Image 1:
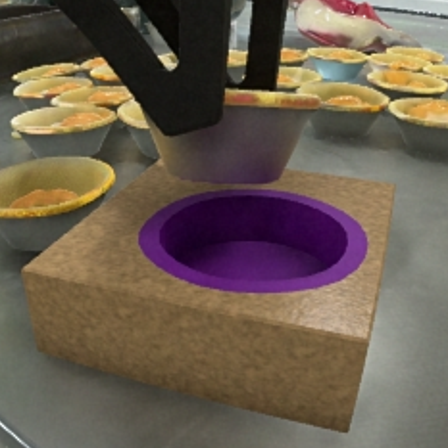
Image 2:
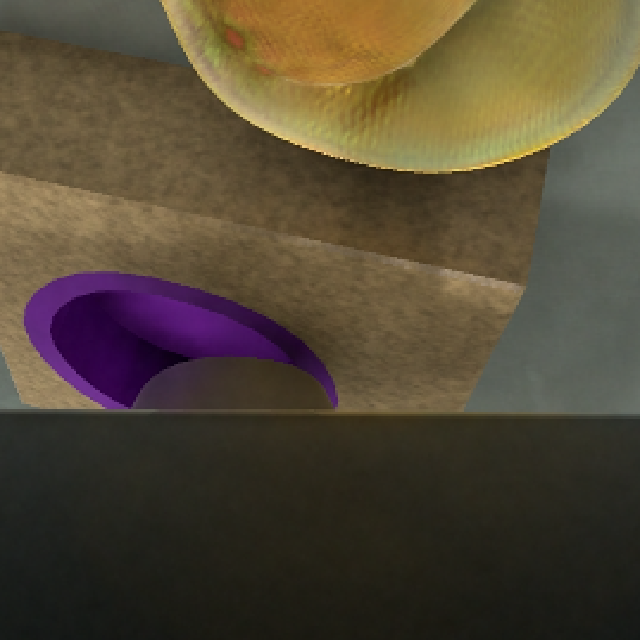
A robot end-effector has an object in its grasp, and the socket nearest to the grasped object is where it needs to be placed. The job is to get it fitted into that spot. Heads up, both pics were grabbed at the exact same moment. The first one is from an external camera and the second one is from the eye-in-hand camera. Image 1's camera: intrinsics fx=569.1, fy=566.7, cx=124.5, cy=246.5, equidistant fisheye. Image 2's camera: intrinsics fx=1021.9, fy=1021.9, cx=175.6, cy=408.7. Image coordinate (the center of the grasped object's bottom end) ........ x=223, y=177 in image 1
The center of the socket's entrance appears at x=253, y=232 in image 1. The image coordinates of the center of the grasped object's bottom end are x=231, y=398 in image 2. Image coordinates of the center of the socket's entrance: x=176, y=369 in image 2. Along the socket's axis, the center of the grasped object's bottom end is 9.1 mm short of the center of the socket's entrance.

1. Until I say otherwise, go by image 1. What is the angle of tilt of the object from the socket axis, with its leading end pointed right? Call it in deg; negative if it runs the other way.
-3

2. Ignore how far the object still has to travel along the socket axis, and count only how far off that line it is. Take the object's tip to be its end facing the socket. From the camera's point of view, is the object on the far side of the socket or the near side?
The far side

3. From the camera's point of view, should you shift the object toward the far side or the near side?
The near side

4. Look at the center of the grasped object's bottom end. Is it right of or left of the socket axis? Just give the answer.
Left

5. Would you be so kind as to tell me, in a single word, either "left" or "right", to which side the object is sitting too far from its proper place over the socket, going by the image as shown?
left

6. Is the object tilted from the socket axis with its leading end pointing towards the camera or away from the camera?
Towards
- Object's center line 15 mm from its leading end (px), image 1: x=225, y=124
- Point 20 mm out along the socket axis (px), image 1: x=255, y=160
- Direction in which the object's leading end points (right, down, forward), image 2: [0.02, -0.89, 0.46]
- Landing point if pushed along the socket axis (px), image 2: x=245, y=352
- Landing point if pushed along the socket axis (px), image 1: x=223, y=207
